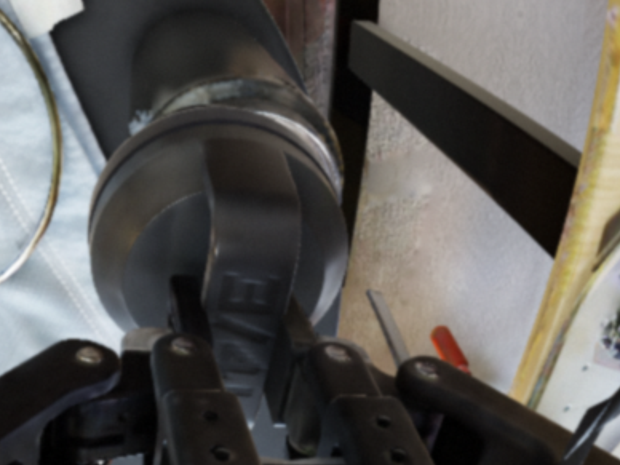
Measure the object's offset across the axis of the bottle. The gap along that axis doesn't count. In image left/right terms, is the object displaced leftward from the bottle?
Yes
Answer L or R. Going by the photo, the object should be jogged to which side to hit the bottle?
R
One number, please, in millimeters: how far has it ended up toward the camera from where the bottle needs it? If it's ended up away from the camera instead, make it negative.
+10.6 mm
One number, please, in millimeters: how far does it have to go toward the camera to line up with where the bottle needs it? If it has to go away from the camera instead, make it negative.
-10.6 mm
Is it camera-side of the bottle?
Yes.
